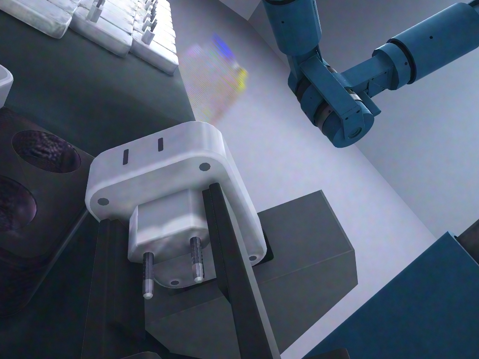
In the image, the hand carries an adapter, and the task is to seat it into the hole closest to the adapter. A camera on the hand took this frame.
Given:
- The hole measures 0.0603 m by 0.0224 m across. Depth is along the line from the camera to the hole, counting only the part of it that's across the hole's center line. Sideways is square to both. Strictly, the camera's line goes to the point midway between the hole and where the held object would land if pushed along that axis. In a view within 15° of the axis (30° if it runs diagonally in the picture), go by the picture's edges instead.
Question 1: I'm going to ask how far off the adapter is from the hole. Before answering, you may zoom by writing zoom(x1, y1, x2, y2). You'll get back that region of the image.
zoom(90, 90, 330, 330)
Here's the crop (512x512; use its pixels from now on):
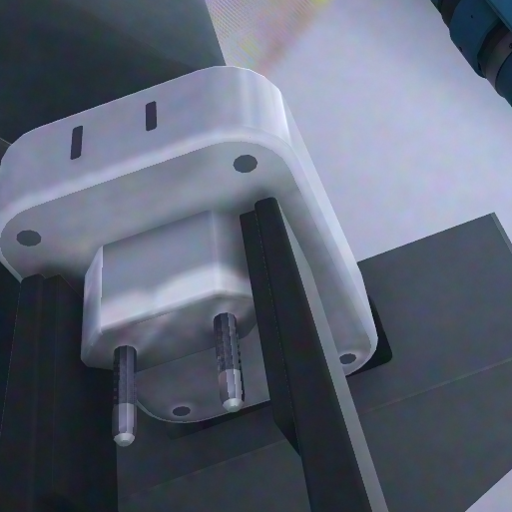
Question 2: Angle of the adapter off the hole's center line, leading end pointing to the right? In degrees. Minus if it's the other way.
+1
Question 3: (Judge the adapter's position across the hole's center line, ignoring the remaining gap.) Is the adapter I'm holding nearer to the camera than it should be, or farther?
It's nearer than it should be.
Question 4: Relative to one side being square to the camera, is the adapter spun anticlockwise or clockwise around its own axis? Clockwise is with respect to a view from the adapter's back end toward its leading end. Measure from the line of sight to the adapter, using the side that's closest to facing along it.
Clockwise
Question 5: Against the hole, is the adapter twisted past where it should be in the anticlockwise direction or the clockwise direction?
clockwise
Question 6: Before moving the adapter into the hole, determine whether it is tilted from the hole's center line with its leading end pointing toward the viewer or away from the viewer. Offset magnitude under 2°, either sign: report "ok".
ok
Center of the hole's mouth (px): (272, 364)
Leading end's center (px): (270, 365)
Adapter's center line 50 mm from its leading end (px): (191, 247)
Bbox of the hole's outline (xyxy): [159, 291, 394, 442]
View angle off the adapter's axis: 36°
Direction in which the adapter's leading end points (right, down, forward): [0.29, 0.65, 0.70]
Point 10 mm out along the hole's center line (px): (260, 344)
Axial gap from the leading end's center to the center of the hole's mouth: 3 mm
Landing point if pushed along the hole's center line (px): (273, 371)
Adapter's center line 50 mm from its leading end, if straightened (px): (196, 246)
